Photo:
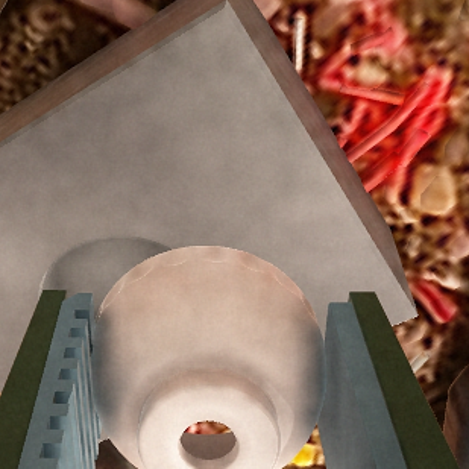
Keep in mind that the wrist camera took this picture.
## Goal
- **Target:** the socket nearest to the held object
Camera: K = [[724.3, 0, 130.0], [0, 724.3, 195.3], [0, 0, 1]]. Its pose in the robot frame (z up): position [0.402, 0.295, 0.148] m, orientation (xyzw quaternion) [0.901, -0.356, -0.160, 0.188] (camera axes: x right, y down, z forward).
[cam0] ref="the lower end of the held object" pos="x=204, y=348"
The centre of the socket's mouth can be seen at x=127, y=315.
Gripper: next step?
Swing the held object's back end 3° to the left and 8° further from the camera, pivoting on its leading end. Move the held object 14.2 mm to the left and 18.0 mm further from the camera. Then slide it straight in.
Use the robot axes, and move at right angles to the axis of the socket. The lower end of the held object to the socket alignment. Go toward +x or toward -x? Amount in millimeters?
22.9 mm -x
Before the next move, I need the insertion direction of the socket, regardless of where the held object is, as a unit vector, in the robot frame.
[0.00, 0.00, -1.00]
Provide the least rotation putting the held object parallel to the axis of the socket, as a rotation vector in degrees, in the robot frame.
[2, -8, 0]
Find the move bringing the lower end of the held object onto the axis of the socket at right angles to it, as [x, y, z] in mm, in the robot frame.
[-22.9, 0.5, 0.0]
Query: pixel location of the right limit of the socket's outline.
x=219, y=334
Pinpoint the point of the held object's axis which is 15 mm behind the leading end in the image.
x=206, y=408
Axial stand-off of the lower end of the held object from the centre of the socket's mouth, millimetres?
27.5 mm
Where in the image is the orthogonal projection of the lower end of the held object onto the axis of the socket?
x=101, y=414
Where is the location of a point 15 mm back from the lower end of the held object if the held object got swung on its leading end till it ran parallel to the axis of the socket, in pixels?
x=197, y=419
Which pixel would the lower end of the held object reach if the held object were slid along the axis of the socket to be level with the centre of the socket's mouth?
x=214, y=254
